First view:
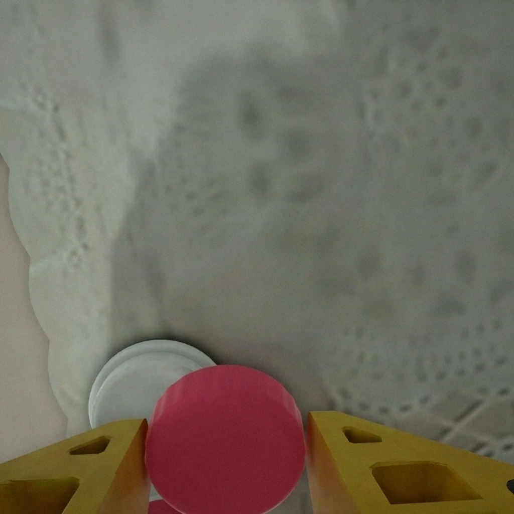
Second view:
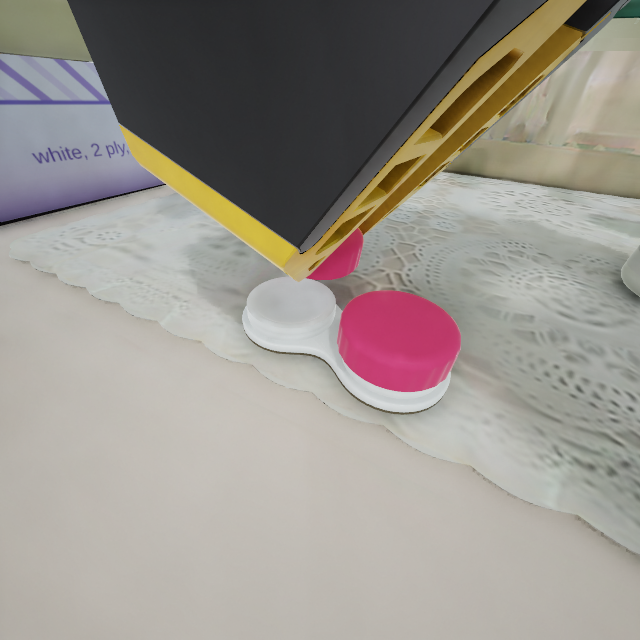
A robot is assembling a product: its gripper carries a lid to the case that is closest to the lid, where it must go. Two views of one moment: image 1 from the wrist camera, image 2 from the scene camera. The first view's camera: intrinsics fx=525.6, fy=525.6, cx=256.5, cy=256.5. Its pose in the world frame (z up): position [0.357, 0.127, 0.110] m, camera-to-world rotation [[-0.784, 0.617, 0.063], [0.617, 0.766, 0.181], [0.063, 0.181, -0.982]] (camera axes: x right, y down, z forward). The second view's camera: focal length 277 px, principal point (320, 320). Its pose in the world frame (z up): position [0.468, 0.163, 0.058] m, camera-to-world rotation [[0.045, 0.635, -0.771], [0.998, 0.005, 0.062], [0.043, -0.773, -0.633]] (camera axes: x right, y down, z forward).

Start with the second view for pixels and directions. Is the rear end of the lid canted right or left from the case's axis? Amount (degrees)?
5 degrees right
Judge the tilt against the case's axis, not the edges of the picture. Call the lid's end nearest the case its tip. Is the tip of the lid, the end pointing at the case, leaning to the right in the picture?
No
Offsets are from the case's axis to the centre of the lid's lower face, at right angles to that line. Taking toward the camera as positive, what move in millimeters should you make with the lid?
12.4 mm
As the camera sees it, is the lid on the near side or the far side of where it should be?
the far side
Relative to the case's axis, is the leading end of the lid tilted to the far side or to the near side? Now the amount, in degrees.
5 degrees to the far side
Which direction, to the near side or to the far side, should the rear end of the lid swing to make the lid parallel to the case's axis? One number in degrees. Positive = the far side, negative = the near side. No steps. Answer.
5
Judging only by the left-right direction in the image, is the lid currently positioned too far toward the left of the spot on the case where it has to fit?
No
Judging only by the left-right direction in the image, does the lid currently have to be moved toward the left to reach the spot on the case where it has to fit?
Yes
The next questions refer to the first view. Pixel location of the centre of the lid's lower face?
(226, 431)
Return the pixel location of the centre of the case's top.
(157, 422)
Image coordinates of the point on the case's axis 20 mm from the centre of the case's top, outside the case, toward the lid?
(141, 482)
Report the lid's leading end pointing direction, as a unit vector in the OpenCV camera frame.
[-0.05, -0.30, 0.95]
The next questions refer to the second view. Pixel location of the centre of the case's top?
(291, 298)
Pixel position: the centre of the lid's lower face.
(314, 253)
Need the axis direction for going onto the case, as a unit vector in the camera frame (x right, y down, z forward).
[-0.04, 0.77, 0.63]
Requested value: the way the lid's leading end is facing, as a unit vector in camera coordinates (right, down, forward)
[-0.14, 0.71, 0.69]
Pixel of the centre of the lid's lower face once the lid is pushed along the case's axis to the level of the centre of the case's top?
(313, 277)
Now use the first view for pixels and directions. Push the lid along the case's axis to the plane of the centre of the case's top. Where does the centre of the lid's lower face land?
(225, 410)
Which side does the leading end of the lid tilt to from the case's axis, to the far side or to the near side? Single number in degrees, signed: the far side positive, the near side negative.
-7
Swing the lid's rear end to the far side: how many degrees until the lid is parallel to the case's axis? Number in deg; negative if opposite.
-7
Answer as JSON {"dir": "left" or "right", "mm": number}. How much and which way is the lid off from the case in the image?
{"dir": "right", "mm": 13.5}
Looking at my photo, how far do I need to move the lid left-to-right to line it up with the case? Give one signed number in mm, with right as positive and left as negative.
-13.5 mm
